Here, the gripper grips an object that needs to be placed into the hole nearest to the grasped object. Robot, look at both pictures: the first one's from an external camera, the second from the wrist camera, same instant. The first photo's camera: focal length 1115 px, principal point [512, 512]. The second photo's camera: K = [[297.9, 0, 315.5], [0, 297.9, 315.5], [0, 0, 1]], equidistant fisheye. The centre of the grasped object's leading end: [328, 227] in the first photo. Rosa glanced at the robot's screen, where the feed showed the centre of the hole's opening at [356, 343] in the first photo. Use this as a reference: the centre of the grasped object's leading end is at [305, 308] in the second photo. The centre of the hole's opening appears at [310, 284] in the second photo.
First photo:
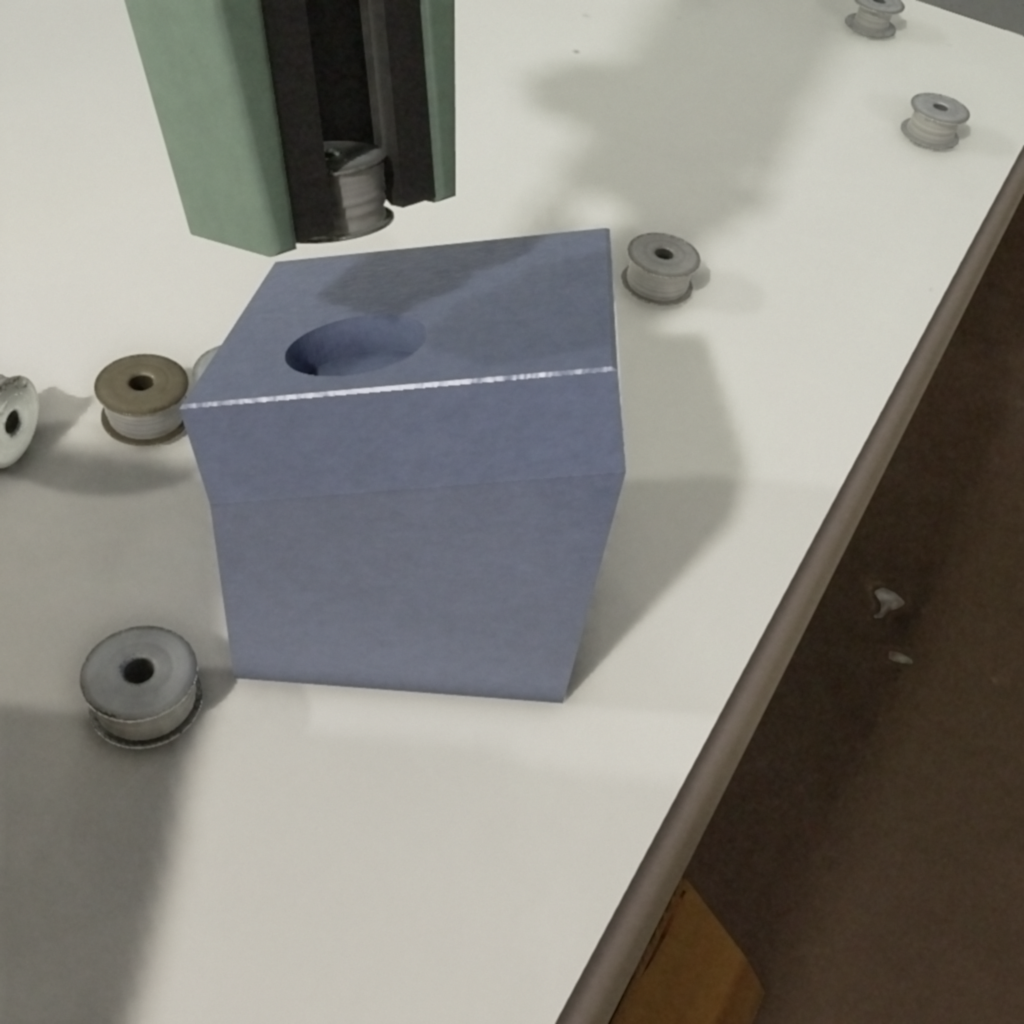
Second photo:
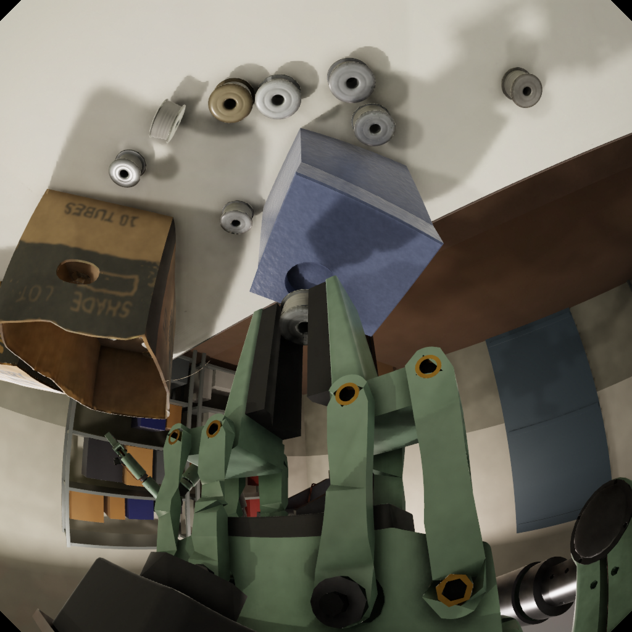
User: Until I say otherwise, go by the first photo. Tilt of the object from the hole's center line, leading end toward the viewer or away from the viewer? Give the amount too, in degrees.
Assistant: Toward, 1 degree
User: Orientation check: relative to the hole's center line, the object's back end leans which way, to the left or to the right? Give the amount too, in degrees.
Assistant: Right, 4 degrees
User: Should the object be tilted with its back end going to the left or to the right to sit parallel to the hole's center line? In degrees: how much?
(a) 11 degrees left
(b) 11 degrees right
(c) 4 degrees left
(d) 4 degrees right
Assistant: c
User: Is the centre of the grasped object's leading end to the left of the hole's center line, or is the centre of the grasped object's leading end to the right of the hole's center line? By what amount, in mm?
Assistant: 0 mm
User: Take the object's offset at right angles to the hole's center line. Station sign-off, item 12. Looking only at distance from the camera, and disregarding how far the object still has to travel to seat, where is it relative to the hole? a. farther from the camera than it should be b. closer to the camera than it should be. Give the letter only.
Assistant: a
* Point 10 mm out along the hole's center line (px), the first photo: [344, 289]
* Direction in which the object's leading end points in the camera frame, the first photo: [0.05, 0.86, 0.51]
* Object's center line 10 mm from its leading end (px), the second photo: [305, 324]
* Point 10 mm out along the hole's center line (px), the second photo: [308, 296]
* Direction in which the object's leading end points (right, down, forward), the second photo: [0.00, -0.67, 0.75]
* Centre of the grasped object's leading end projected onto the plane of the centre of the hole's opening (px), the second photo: [310, 281]
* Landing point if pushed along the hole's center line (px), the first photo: [353, 340]
